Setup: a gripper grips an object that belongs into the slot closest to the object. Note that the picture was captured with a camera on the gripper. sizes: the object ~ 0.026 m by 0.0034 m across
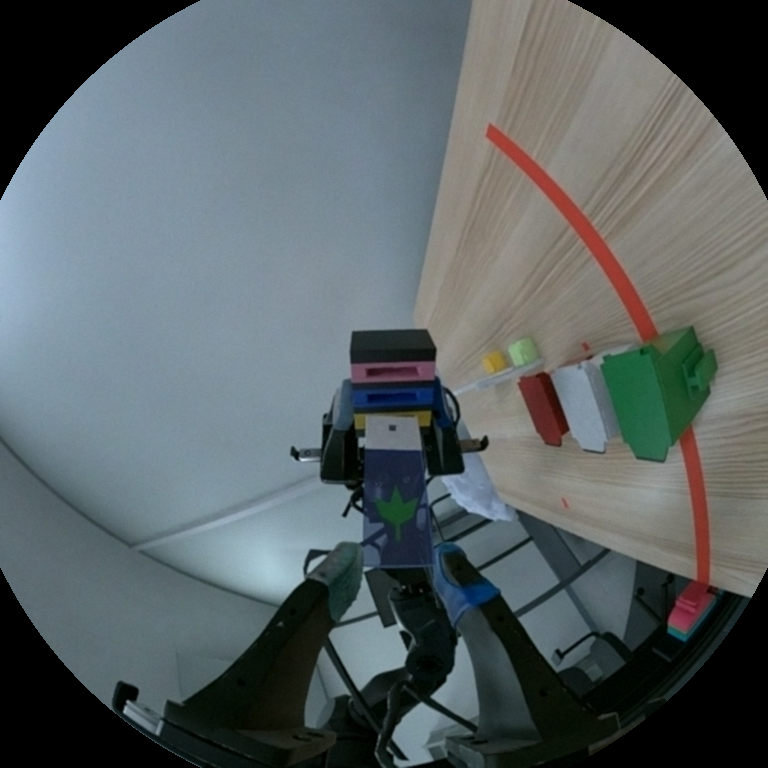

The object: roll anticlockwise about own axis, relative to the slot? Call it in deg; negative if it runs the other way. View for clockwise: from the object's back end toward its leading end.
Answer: -4
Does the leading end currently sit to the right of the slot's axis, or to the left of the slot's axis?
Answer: left
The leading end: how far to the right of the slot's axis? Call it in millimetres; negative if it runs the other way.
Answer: -2.1
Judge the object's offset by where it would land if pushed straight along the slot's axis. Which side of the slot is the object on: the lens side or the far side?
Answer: the far side
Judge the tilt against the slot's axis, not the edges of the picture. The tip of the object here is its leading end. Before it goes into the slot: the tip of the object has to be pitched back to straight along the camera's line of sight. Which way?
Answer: Away from the lens
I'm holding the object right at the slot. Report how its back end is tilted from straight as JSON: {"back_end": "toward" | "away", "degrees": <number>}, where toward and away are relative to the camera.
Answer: {"back_end": "away", "degrees": 5}
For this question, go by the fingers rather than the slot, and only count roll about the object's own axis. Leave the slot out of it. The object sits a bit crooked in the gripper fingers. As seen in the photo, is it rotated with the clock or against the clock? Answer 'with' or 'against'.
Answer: with
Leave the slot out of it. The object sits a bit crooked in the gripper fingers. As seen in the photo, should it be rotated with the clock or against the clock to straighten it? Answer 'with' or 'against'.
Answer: against
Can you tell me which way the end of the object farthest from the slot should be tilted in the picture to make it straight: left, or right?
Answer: Right
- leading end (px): (391, 418)
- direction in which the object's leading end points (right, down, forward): [-0.02, -0.61, 0.79]
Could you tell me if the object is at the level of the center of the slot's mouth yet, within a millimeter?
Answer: no
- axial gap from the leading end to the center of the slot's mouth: 14.5 mm
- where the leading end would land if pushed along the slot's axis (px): (390, 401)
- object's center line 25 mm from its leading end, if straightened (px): (395, 453)
